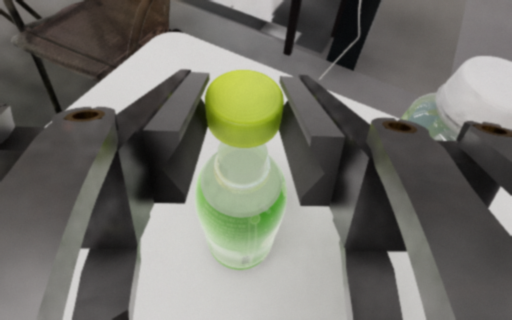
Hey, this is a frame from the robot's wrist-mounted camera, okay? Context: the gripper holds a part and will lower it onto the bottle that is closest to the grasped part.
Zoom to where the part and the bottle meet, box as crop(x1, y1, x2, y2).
crop(170, 70, 320, 220)
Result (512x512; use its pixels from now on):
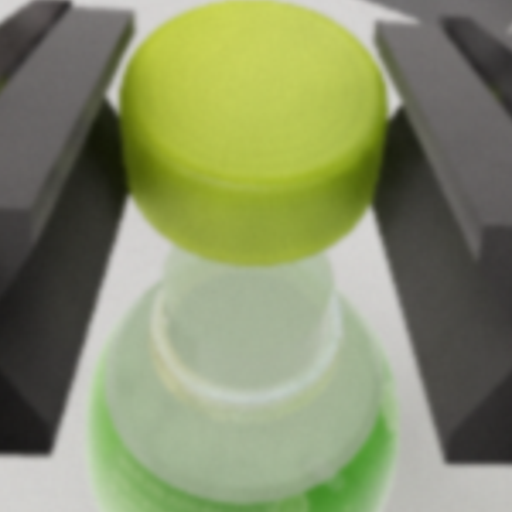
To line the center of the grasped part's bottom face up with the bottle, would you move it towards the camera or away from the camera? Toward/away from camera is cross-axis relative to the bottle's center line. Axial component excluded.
Away
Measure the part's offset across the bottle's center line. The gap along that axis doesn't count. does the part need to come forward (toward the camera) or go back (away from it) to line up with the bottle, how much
back, 3 mm
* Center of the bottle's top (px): [248, 278]
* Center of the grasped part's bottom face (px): [252, 162]
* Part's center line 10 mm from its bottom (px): [254, 103]
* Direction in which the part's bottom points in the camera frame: [-0.06, 0.52, 0.85]
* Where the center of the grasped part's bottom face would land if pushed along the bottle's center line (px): [248, 294]
